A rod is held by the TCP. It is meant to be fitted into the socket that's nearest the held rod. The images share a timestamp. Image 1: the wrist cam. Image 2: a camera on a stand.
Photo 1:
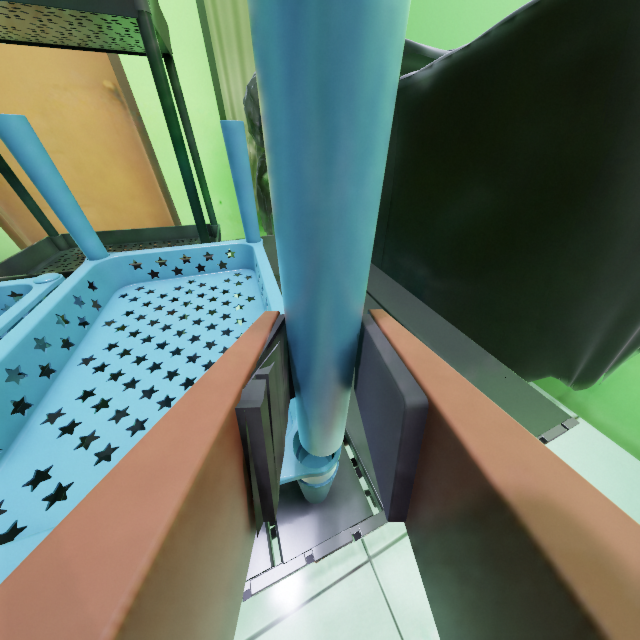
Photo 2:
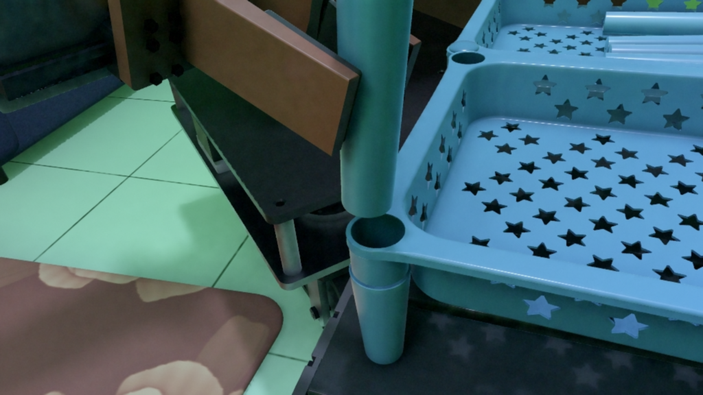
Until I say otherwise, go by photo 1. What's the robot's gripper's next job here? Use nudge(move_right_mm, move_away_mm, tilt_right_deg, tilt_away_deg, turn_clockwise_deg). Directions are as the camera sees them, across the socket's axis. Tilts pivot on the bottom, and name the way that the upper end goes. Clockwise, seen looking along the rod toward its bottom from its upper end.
nudge(-2.6, 1.9, 0, -6, 0)
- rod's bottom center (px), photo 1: (321, 434)
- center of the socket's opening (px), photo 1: (315, 442)
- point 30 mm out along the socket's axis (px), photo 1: (314, 407)
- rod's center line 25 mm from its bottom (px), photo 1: (322, 393)
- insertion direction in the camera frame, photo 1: [-0.01, 0.77, 0.64]
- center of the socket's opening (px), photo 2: (377, 229)
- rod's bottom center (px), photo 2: (367, 202)
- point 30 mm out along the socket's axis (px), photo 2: (374, 158)
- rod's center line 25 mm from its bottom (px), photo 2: (369, 142)
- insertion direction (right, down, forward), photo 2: [0.07, 0.80, 0.59]
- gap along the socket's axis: 13 mm
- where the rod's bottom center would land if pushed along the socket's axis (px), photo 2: (369, 231)
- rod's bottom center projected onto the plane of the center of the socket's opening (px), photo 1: (320, 447)
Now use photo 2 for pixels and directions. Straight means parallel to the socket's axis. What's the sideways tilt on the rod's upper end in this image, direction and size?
Right, 4.6°
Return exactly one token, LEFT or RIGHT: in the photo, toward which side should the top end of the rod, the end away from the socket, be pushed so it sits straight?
LEFT
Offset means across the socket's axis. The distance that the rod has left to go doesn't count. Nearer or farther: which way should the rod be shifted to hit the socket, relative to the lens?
Farther
